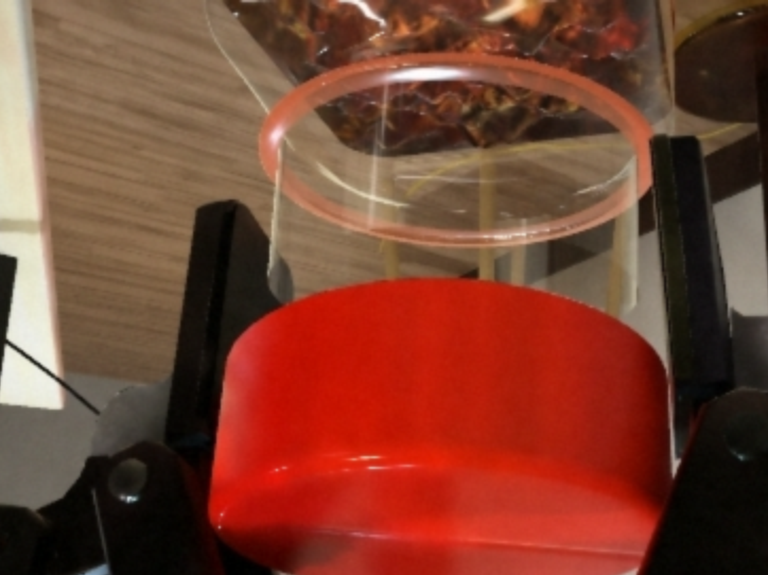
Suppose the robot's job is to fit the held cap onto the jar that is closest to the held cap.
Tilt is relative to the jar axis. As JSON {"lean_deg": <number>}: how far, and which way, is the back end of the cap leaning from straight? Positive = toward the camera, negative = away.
{"lean_deg": 13}
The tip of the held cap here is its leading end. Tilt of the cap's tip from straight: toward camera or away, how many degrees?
Away, 13°
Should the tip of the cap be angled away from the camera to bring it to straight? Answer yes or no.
no
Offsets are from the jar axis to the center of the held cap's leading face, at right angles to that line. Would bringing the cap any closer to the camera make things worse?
Yes
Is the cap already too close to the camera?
Yes
